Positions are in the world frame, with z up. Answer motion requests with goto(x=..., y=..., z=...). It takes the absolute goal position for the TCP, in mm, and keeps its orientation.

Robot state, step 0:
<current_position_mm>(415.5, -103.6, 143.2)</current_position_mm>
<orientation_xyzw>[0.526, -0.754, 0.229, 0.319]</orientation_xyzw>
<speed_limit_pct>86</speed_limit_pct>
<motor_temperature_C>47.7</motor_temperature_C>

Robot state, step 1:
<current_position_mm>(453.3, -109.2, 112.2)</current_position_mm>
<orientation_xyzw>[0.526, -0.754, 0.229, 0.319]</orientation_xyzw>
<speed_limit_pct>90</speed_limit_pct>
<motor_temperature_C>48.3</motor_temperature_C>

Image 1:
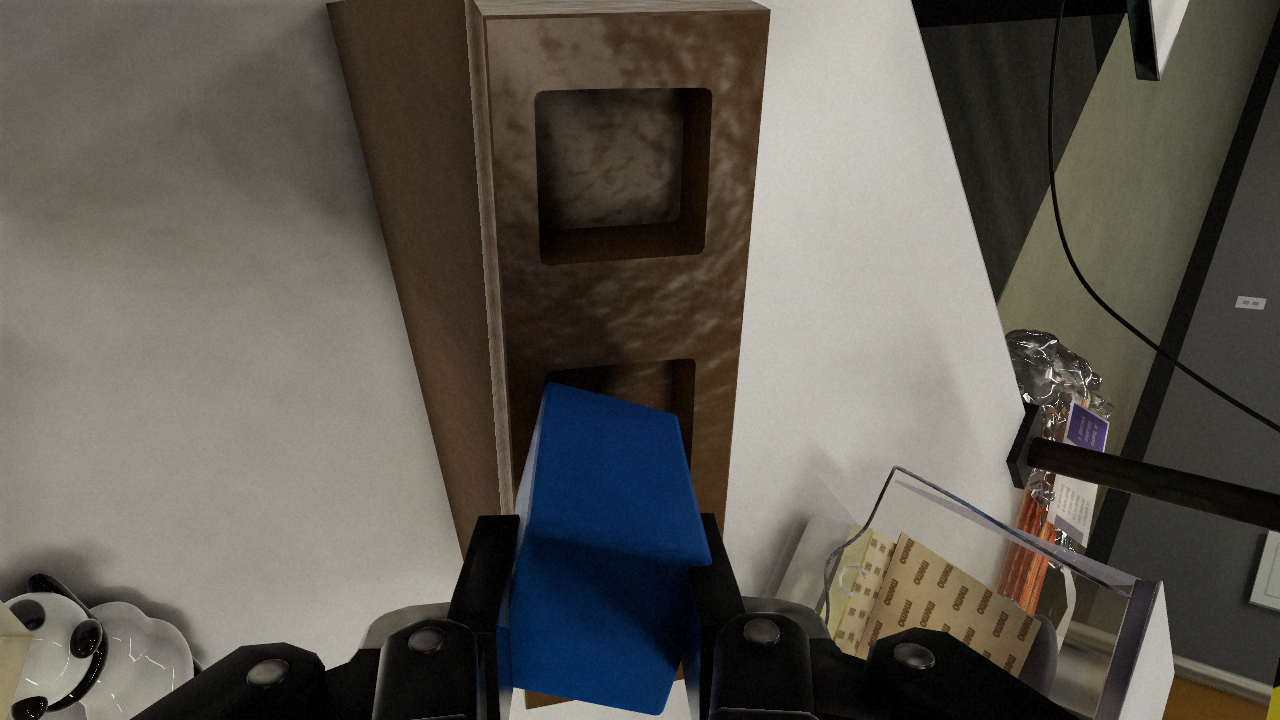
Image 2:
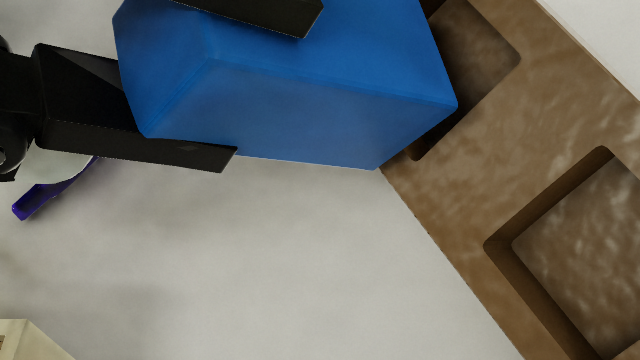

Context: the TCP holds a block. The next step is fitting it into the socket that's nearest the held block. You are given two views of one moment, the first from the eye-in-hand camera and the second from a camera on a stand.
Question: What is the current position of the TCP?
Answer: (453.3, -109.2, 112.2)
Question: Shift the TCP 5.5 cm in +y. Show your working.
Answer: Now at (453.3, -109.2, 112.2)
Move by (0.0, 55.0, 0.0)
x: 453.3 + 0.0 = 453.3
y: -109.2 + 55.0 = -54.2
z: 112.2 + 0.0 = 112.2
So: goto(x=453.3, y=-54.2, z=112.2)
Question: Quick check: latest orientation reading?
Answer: [0.526, -0.754, 0.229, 0.319]
